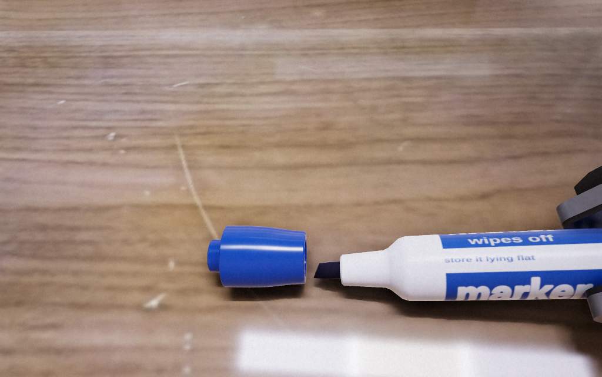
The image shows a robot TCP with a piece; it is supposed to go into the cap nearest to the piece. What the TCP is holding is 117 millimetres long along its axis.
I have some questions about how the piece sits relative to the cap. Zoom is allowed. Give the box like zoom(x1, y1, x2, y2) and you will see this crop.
zoom(280, 220, 430, 370)
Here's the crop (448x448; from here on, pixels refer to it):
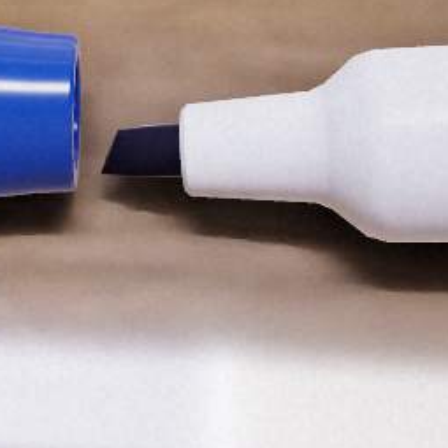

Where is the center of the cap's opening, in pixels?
(77, 112)

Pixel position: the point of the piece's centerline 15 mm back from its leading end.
(250, 156)

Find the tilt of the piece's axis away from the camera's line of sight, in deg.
81°

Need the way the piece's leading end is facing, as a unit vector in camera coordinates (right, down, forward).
[-0.98, 0.06, 0.18]

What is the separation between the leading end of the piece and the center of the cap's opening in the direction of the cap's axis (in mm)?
2.1 mm

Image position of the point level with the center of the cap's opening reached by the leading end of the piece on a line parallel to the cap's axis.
(77, 160)

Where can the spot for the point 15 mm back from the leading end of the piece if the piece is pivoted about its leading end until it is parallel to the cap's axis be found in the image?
(250, 163)

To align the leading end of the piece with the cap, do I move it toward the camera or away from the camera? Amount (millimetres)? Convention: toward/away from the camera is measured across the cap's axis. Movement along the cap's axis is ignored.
Unclear from this view: probably between 6.0 mm toward and 7.0 mm away. A closer look or another angle would help.

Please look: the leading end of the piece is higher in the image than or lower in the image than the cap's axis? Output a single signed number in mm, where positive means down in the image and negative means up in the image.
4.7

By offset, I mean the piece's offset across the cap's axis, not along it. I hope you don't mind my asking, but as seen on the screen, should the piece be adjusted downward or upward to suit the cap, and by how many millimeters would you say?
Upward, 4.7 mm

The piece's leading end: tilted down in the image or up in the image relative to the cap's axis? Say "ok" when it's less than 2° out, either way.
Down

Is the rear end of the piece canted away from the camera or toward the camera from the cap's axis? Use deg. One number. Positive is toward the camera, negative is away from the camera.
7

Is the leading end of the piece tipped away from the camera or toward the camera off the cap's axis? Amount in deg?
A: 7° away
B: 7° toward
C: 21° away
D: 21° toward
A
